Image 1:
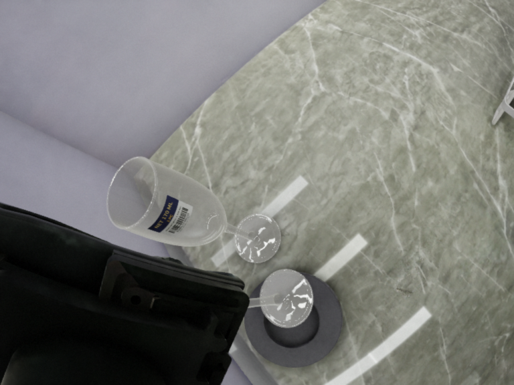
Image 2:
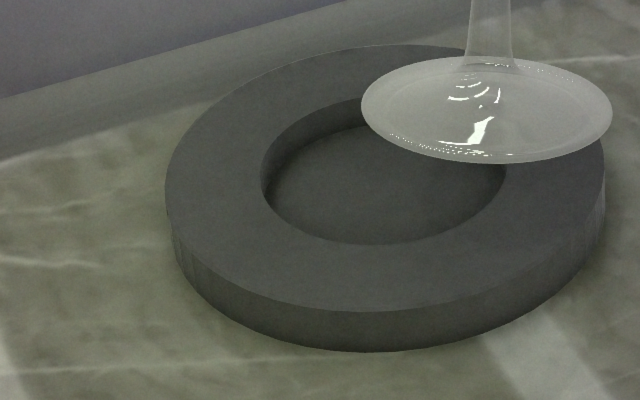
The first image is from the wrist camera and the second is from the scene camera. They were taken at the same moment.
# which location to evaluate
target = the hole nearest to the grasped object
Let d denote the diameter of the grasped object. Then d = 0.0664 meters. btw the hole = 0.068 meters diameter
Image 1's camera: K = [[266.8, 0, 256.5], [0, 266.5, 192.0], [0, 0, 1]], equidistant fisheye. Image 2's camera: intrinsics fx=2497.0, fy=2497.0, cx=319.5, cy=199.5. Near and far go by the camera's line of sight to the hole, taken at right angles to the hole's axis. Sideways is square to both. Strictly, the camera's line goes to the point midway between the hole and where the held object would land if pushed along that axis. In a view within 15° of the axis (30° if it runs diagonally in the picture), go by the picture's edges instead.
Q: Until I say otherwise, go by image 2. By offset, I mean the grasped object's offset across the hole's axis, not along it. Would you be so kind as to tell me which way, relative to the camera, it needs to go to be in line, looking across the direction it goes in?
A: Away from the camera

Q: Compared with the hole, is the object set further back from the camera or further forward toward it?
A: Further forward

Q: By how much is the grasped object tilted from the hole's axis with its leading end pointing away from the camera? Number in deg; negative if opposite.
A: -12

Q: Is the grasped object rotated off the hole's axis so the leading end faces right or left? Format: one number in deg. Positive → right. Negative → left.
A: -6

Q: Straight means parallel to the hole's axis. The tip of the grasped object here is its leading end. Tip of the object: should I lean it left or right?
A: Right.

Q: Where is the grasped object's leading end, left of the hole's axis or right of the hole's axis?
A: right

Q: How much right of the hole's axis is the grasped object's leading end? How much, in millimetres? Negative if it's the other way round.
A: +28.8
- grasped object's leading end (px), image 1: (285, 298)
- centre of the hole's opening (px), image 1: (290, 321)
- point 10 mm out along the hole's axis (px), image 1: (288, 322)
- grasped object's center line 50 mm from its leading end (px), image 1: (260, 301)
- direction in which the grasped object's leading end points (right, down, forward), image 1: [0.56, 0.27, 0.78]
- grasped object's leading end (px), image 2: (486, 112)
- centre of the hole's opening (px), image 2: (383, 167)
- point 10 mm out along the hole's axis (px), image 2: (380, 137)
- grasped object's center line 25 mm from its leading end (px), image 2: (490, 25)
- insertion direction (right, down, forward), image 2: [0.09, 0.79, 0.61]
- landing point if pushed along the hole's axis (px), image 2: (490, 180)
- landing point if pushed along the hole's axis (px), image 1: (290, 296)
